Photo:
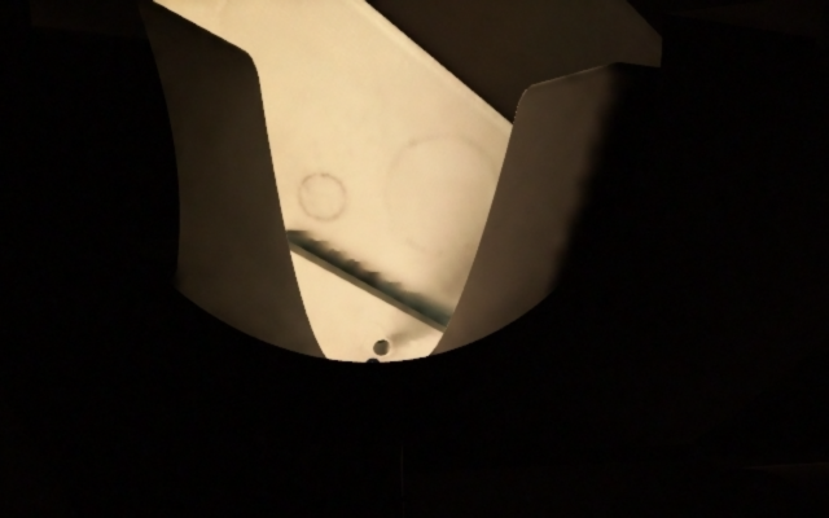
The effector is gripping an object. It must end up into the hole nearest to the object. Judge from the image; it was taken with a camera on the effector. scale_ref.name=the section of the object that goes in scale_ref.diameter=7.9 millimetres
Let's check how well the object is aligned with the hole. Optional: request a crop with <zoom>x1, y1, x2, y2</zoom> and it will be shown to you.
<zoom>290, 310, 420, 440</zoom>
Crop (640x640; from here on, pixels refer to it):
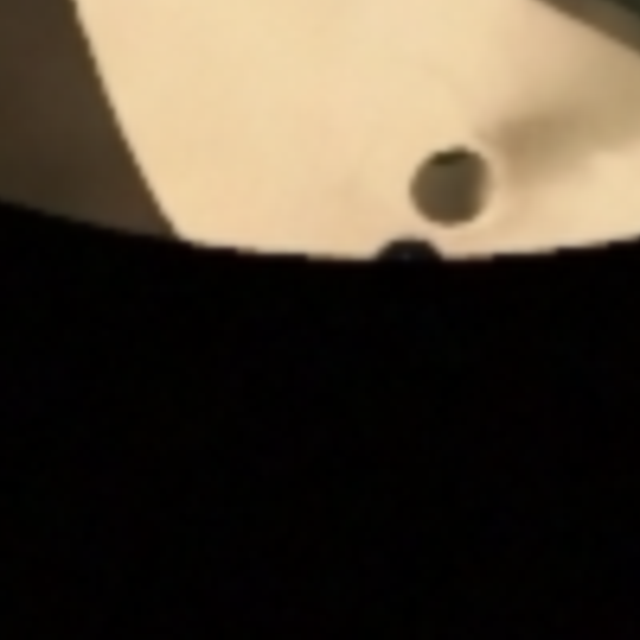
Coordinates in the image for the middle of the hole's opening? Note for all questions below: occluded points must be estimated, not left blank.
(453, 187)
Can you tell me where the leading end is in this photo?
(406, 276)
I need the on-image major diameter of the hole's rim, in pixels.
86
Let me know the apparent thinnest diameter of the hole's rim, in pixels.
75
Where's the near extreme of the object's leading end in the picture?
(401, 234)
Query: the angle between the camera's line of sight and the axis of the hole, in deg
29
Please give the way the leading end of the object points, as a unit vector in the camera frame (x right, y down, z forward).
[-0.16, 0.01, 0.99]
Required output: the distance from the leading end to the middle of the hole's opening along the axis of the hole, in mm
15.1
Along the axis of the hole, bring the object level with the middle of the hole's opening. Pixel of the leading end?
(400, 196)
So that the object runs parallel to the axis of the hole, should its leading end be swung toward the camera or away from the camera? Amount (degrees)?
Can't tell exactly from this view: somewhere between 45° toward and 5° toward. A closer look or another angle would help.
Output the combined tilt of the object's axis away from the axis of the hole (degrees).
13
